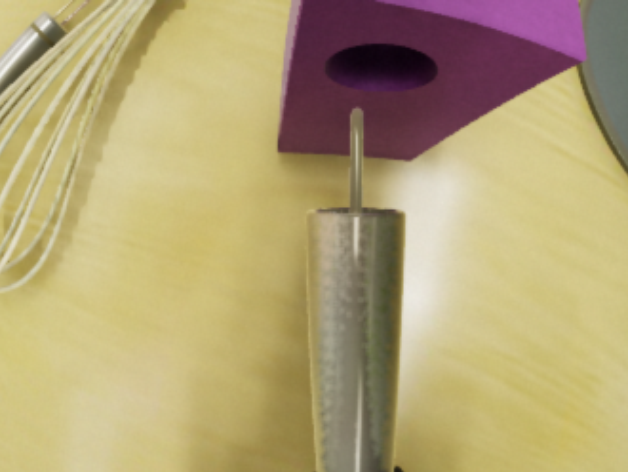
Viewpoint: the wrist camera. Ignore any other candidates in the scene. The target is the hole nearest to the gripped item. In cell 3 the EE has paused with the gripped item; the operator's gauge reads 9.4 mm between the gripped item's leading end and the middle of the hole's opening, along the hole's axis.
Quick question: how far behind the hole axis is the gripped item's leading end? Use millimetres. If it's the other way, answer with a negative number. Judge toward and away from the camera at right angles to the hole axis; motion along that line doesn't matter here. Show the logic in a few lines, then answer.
Leading end at (357, 108), hole at (381, 70)
Gap along the axis ≈ 9.4 mm
Pushed straight in, it lands at (359, 62)
Its miss has a component of 7.1 px toward the viewer
Scale that way ≈ 2.37 px/mm
Offset = 7.1 / 2.37 = 3.0 mm
So: -3.0

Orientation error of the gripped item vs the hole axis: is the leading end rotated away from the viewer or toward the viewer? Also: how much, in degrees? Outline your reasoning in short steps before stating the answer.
If it were straight, the gripped item would be seen about 68° from end-on
It's seen about 80° from end-on
Its back end leans 80 - 68 = 12° away from the viewer, so its leading end points toward the viewer
So: 12° toward

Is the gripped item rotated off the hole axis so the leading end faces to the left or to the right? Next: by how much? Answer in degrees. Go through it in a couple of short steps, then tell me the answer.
Leading end at (357, 108)
50 mm back along its center line: (355, 371)
If it were straight, that would be at (351, 390)
The difference has a component of 2.9 px to the right
At about 5.29 px/mm, that's 2.9 / 5.29 = 0.5 mm
Its back end leans asin(0.5 / 50) = 1° that way, so its leading end points to the left
So: 1° left

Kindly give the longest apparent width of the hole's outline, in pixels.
113

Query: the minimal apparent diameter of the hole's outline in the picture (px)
48
